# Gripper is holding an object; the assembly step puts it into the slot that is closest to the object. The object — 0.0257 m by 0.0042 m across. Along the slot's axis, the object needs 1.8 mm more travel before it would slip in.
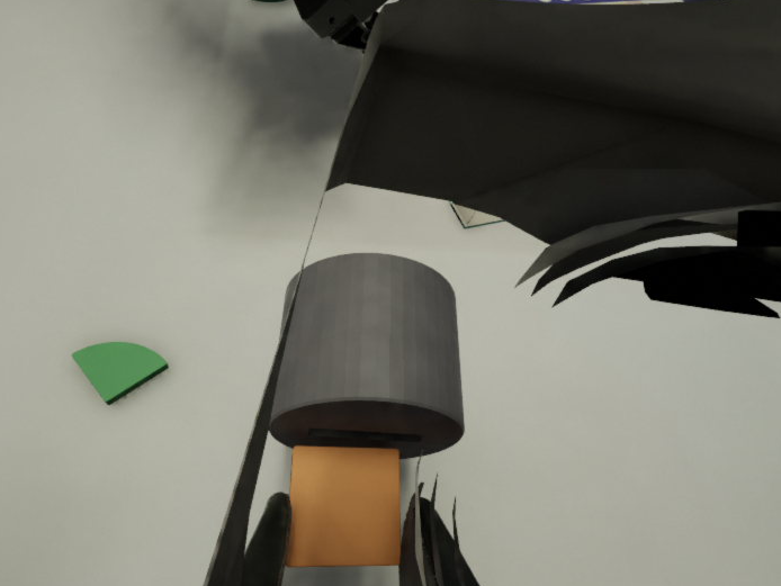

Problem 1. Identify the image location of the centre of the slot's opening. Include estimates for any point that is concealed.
[366, 435]
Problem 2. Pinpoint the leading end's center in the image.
[346, 448]
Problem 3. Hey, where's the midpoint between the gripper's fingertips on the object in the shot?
[348, 512]
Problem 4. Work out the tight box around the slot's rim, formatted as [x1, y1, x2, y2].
[308, 427, 425, 442]
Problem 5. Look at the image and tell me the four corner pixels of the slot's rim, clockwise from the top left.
[309, 427], [425, 435], [419, 442], [308, 435]
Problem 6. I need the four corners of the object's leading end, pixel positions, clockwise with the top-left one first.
[293, 445], [399, 448], [395, 451], [292, 448]
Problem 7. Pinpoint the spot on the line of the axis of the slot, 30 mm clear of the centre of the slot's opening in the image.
[361, 577]
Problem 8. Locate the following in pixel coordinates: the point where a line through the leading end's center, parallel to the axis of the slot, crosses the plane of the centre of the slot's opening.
[346, 441]
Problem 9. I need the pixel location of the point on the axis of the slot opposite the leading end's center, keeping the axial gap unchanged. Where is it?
[366, 442]
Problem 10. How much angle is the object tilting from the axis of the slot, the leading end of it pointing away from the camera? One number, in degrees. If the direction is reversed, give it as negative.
-6.1
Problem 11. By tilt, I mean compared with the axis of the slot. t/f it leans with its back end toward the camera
false
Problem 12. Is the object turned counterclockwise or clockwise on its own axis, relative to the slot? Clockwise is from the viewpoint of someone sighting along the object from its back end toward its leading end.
clockwise
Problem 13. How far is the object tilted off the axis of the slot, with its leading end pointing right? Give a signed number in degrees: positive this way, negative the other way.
-1.4
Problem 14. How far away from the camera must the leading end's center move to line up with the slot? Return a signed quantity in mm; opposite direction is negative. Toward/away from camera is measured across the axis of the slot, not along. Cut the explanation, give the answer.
-5.2
